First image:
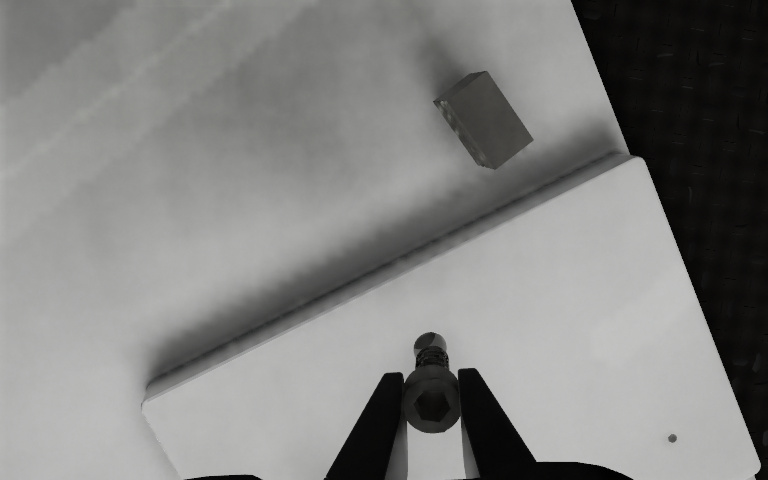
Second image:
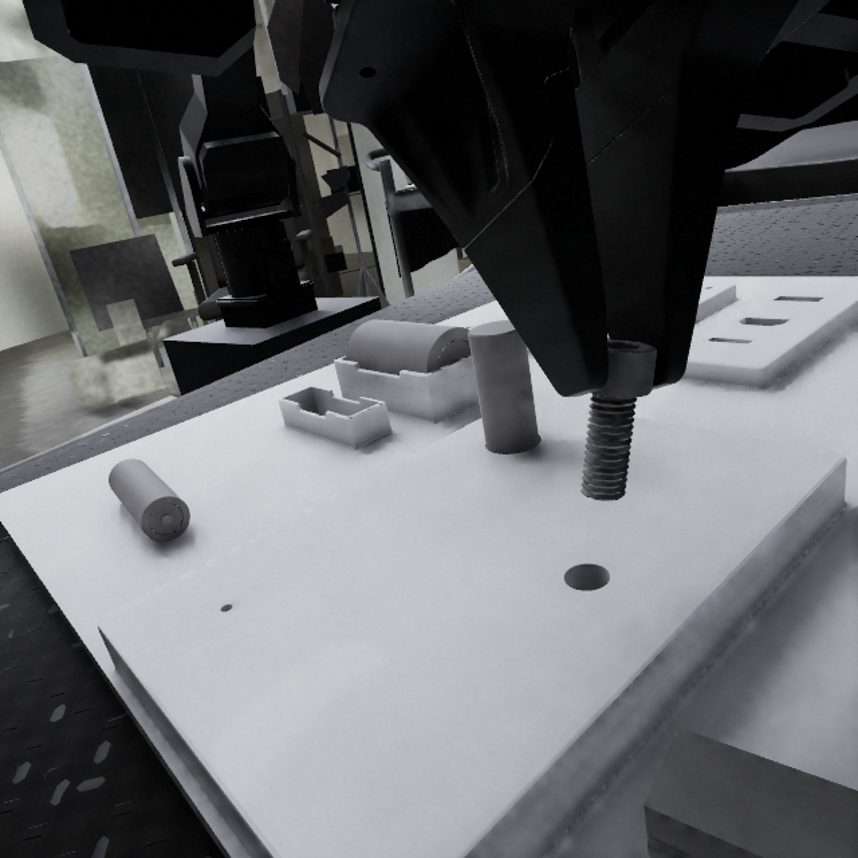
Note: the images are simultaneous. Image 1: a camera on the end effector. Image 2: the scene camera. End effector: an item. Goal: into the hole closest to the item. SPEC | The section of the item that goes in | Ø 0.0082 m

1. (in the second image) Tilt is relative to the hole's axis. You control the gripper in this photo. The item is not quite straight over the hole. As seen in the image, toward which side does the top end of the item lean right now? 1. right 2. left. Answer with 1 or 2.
1

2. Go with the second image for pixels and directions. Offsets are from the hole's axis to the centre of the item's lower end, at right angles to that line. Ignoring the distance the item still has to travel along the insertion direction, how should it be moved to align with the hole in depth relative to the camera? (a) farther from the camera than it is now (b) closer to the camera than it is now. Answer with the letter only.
a

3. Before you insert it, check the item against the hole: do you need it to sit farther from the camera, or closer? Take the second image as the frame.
Farther

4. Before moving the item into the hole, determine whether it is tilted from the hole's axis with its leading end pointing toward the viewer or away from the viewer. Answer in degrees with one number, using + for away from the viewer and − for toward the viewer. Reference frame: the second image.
-7

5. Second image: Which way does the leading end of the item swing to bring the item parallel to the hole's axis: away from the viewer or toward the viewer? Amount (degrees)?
Away, 7°

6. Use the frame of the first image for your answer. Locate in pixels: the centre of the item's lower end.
(432, 361)

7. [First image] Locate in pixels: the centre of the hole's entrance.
(430, 348)

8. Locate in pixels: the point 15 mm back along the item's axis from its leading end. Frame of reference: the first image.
(432, 383)

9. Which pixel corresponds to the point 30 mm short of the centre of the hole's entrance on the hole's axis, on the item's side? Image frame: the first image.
(457, 386)

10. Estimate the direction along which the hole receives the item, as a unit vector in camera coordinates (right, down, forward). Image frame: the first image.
[-0.16, -0.16, 0.97]

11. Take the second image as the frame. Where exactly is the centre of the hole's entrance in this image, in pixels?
(587, 576)

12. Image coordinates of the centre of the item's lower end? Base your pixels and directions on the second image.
(602, 493)

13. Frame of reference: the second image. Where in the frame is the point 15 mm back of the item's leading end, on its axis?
(611, 417)

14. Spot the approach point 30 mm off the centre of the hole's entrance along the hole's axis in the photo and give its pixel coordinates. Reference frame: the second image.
(572, 442)

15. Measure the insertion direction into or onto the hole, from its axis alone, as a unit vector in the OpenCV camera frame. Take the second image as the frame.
[0.18, 0.91, 0.37]

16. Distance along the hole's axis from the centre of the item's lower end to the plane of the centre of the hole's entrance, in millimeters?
19 mm

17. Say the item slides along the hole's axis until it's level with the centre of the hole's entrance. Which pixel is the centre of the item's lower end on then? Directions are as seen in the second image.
(610, 578)

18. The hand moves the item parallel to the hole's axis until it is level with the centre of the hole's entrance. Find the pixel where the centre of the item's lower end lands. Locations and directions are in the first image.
(416, 338)

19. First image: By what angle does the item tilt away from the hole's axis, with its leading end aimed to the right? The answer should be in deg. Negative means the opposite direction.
13

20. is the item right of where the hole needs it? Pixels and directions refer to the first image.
no

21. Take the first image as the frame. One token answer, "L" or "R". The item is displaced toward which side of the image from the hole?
L
